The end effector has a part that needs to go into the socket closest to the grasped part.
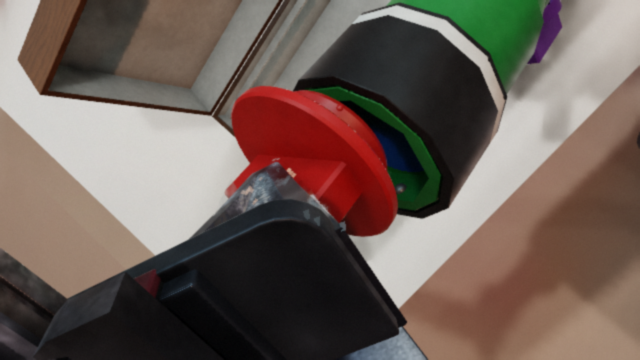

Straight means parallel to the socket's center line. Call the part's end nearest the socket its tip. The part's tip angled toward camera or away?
away
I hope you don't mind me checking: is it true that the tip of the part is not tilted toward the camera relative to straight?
Yes
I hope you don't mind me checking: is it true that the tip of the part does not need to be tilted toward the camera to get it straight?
No
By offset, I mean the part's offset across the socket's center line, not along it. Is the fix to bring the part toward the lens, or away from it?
Away from the lens, 2.4 mm.
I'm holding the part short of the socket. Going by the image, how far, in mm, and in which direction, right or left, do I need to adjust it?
10.0 mm, right
